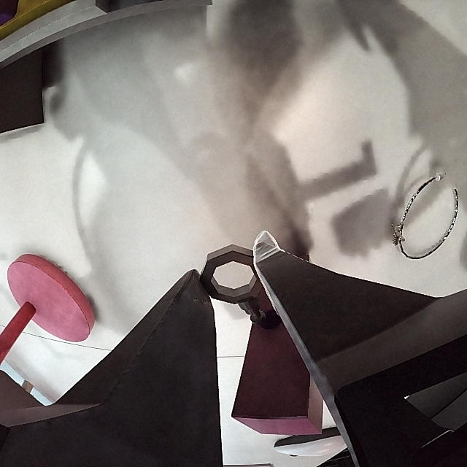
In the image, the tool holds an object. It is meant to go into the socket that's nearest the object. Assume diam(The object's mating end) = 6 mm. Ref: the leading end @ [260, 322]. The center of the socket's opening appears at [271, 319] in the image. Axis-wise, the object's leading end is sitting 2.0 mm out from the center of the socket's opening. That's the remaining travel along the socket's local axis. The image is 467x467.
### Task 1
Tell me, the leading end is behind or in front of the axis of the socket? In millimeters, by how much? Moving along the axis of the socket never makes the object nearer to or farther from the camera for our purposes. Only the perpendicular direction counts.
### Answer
0 mm
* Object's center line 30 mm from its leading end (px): [228, 267]
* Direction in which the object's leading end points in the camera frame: [0.41, 0.81, 0.42]
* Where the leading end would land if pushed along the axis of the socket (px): [262, 324]
